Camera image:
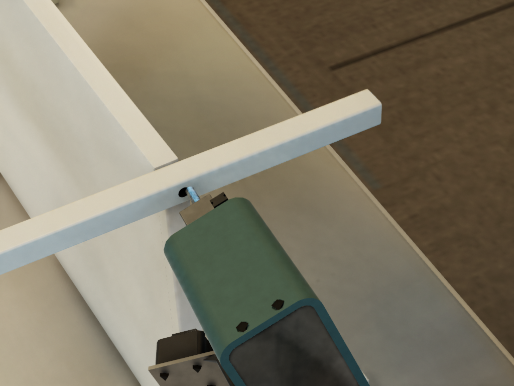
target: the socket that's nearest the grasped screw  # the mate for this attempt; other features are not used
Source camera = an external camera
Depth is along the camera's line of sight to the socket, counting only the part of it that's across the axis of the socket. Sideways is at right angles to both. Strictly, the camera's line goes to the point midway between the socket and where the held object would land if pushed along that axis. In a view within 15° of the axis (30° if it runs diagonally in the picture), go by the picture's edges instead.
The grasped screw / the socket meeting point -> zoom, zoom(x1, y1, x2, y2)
zoom(140, 140, 240, 240)
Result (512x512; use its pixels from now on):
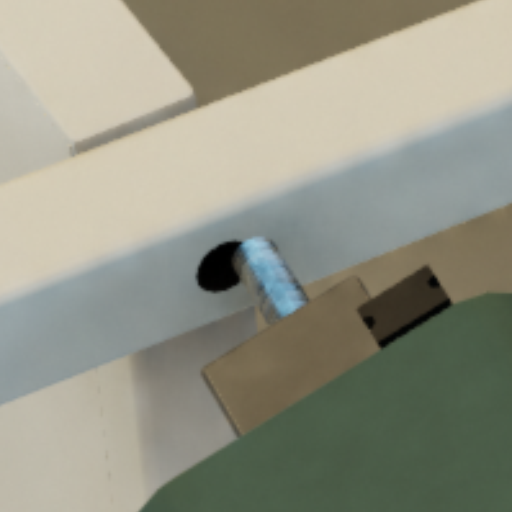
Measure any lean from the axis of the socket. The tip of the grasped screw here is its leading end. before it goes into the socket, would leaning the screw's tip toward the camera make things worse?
no
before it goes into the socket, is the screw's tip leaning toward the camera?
no
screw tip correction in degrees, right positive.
-4.6
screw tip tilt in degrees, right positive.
4.6
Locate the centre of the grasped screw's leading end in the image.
(252, 253)
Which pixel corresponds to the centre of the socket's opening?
(225, 266)
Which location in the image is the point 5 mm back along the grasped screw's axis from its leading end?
(270, 281)
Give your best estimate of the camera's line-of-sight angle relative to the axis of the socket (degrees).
48.5 deg
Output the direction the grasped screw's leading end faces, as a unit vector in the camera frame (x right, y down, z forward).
[-0.38, -0.56, 0.74]
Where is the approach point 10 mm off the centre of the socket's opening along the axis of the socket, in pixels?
(272, 325)
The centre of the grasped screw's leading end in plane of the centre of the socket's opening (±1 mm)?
yes
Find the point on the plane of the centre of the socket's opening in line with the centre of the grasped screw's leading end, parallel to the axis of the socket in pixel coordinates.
(250, 250)
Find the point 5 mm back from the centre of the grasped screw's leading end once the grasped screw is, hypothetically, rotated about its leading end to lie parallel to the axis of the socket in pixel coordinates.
(276, 283)
